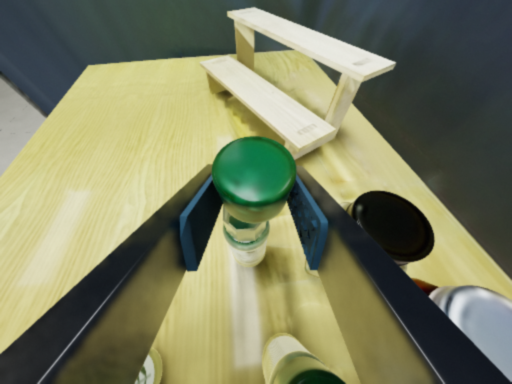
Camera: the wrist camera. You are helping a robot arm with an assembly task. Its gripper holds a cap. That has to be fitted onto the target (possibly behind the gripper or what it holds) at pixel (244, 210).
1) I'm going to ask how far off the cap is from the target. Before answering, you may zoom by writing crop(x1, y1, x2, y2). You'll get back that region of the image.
crop(180, 140, 300, 260)
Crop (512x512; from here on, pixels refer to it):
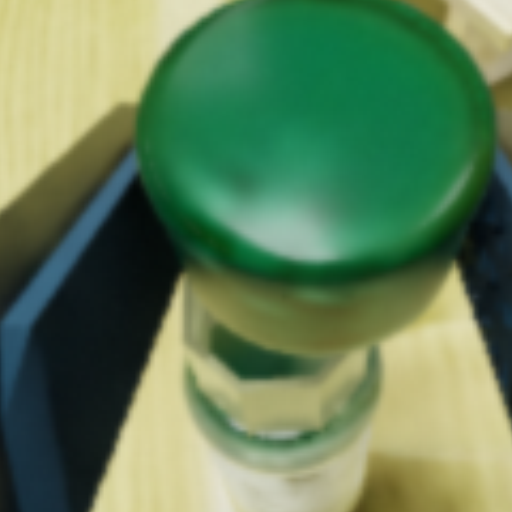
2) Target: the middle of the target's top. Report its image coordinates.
(274, 299)
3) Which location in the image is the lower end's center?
(317, 222)
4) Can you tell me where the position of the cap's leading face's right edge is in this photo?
(455, 214)
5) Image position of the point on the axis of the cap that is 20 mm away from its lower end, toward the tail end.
(316, 127)
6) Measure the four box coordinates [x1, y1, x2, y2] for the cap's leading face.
[177, 109, 456, 357]
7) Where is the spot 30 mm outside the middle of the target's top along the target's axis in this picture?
(261, 176)
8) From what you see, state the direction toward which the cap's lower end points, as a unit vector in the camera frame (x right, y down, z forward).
[0.00, 0.47, 0.88]
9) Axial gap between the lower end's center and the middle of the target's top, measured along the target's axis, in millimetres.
19.9 mm
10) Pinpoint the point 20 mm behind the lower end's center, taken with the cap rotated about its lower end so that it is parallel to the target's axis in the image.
(317, 114)
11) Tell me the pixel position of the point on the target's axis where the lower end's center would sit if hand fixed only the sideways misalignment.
(266, 225)
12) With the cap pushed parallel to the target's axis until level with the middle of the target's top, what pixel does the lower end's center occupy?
(317, 296)
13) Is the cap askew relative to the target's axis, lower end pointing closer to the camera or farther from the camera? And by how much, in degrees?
Farther, 5 degrees
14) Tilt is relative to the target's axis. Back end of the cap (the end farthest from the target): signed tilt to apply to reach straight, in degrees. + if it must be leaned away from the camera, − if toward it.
5°
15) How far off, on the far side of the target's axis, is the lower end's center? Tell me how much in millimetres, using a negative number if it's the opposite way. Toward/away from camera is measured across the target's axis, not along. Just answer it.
0.1
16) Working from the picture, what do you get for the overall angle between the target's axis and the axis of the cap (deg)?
5 degrees
